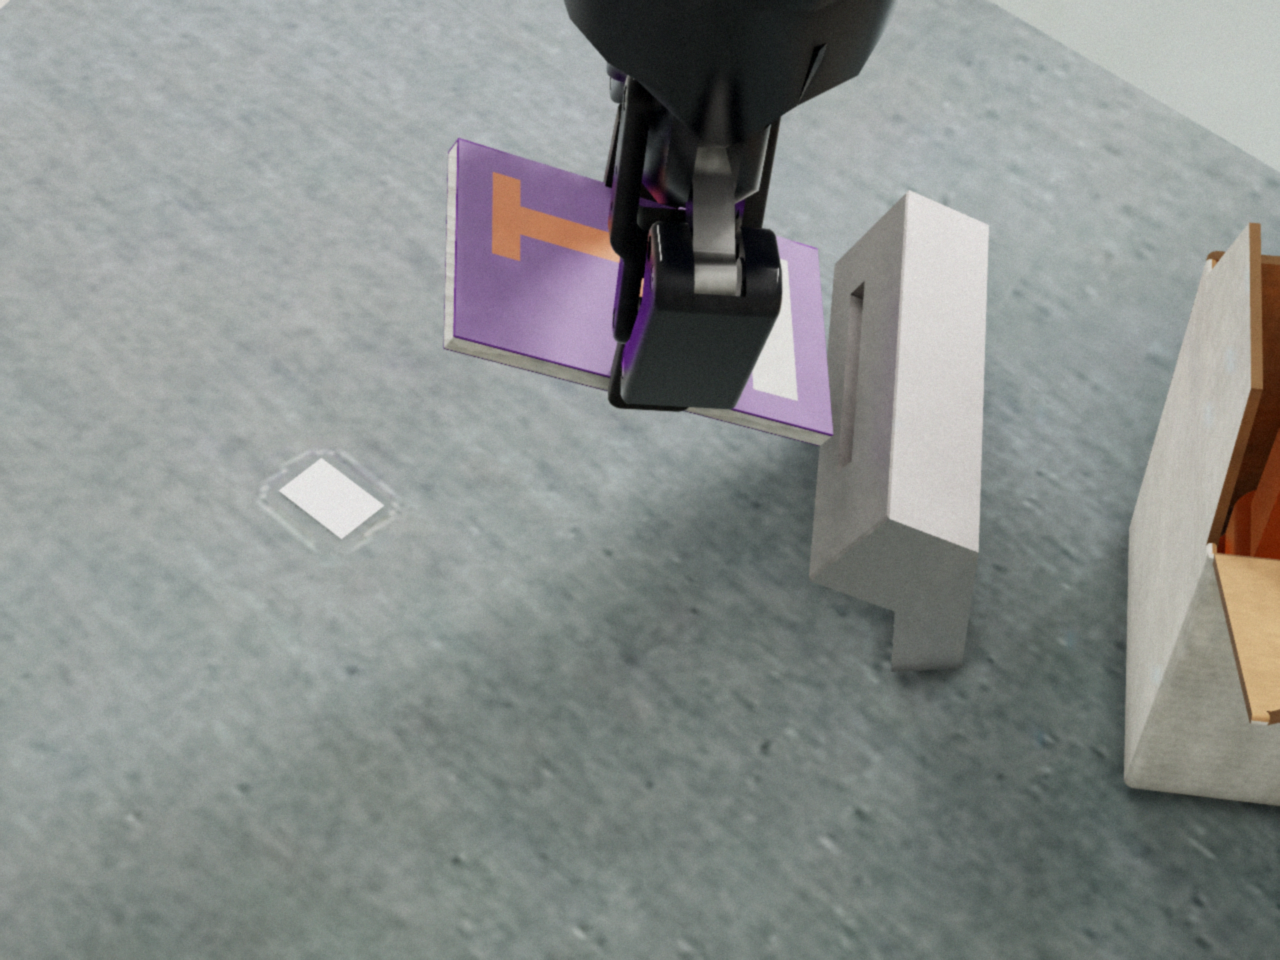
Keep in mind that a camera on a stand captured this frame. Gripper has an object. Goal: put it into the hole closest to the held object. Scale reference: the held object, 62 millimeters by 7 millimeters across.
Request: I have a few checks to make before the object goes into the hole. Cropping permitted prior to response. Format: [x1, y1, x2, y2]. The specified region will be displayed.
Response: [320, 80, 990, 750]
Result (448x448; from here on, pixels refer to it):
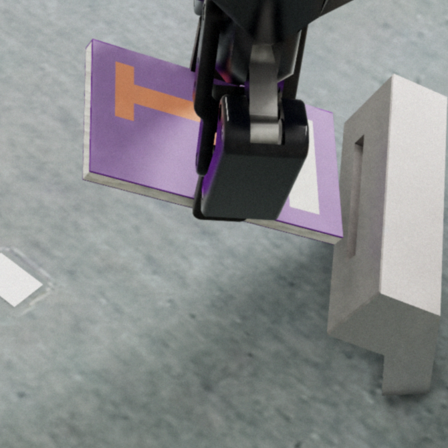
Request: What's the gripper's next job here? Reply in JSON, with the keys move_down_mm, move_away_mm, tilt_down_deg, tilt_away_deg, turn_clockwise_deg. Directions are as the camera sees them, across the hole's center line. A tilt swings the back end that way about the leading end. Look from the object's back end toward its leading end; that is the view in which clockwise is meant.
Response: {"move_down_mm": 4.3, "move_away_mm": 2.6, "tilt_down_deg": -5, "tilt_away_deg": 7, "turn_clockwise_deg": 1}
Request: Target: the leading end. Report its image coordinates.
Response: [333, 177]
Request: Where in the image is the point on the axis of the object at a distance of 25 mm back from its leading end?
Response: [282, 162]
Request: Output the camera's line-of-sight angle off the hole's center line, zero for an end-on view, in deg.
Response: 67
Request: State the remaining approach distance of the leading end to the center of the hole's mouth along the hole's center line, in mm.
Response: 13.5 mm
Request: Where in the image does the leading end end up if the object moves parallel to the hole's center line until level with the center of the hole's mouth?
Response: [361, 188]
